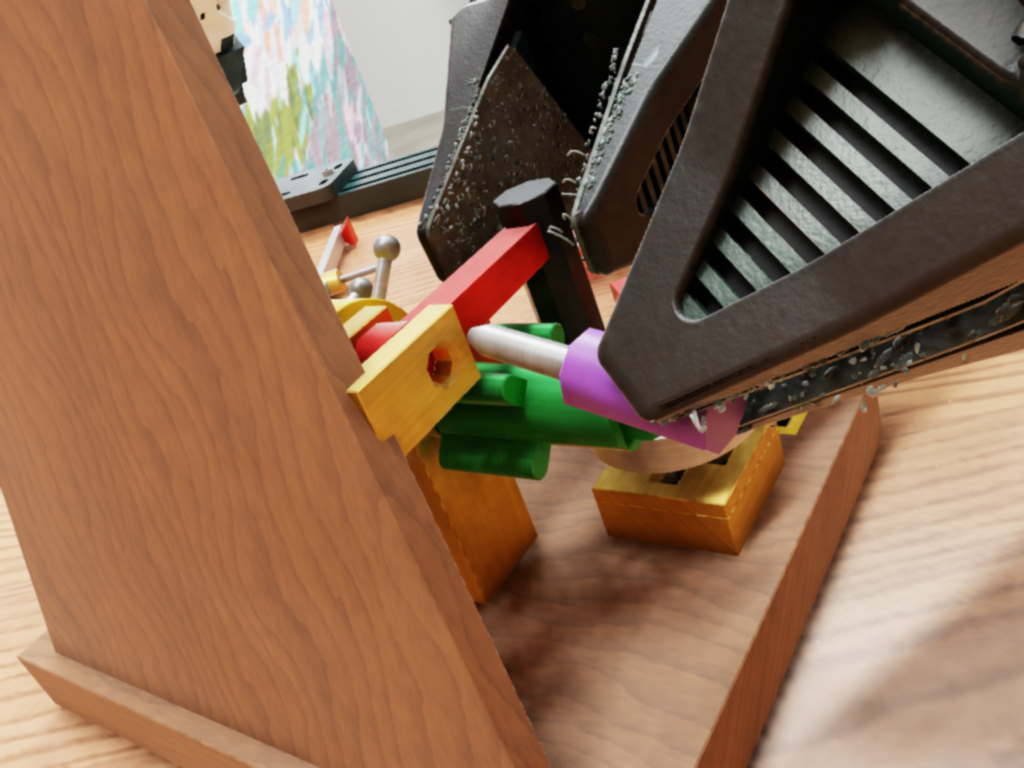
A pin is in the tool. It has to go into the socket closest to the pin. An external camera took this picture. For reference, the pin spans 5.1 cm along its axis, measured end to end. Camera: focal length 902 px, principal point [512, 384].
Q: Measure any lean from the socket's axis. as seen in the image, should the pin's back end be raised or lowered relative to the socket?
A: it should be raised.
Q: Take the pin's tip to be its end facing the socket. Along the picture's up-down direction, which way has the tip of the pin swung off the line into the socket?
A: Upward
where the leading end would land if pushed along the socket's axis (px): [460, 335]
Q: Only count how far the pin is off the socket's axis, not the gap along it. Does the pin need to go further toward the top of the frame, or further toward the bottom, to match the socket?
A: Further toward the bottom
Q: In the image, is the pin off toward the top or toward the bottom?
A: Top
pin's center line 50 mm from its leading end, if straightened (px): [734, 335]
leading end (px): [471, 335]
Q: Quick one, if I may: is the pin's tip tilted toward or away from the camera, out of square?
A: Away
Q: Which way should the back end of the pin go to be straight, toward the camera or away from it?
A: Away from the camera, by 2°.
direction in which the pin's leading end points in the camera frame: [-0.76, -0.25, 0.60]
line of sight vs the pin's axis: 50 degrees
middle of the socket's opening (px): [443, 364]
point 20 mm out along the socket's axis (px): [535, 367]
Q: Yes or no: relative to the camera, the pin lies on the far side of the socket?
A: Yes
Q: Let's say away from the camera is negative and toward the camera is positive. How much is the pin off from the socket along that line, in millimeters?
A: -4.5 mm
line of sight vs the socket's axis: 49 degrees
